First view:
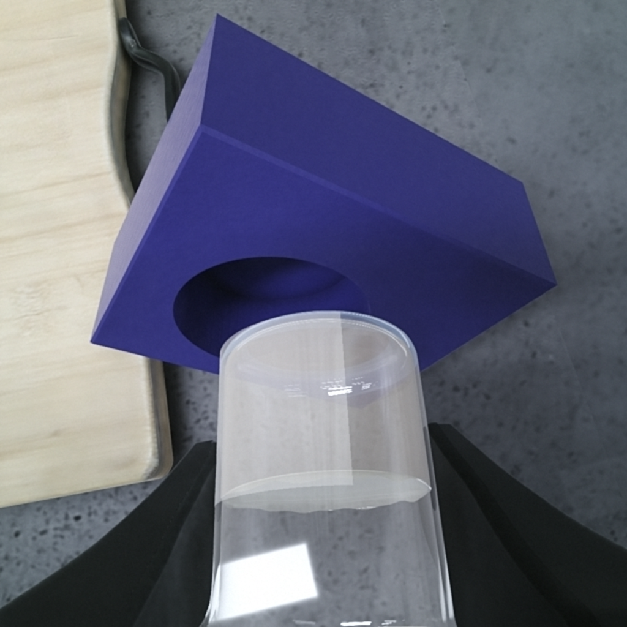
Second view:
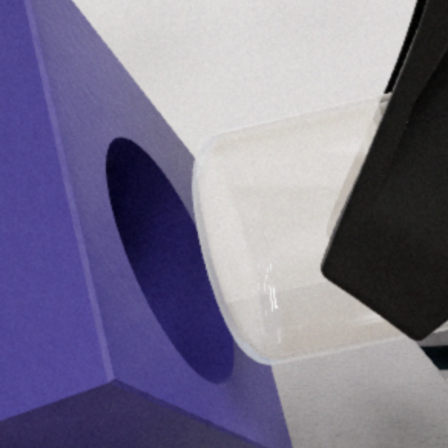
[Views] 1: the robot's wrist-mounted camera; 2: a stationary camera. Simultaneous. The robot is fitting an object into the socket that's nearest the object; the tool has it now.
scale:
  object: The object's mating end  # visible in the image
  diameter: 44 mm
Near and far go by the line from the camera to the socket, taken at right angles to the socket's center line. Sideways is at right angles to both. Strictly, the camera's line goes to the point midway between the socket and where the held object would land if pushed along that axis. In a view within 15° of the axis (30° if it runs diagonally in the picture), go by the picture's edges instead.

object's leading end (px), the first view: (318, 345)
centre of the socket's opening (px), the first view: (272, 320)
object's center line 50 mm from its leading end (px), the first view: (330, 589)
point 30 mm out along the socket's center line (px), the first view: (269, 444)
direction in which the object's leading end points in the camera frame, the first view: [-0.04, -0.89, 0.45]
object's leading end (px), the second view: (224, 259)
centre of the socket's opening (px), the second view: (179, 266)
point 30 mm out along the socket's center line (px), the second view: (332, 209)
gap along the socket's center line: 5.9 mm
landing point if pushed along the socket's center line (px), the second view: (197, 269)
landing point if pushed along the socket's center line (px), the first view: (317, 323)
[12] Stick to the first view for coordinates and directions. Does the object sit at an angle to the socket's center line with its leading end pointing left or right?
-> left
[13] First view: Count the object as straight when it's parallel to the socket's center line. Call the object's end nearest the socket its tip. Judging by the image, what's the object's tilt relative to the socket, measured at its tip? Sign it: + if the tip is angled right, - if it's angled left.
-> -2°
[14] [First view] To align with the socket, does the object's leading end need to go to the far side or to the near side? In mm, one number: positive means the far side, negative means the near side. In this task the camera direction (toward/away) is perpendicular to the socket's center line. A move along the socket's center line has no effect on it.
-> -1.8
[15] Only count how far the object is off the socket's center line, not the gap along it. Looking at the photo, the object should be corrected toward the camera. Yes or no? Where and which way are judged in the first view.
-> Yes
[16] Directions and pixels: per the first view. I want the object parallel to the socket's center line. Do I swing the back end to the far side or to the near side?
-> near side
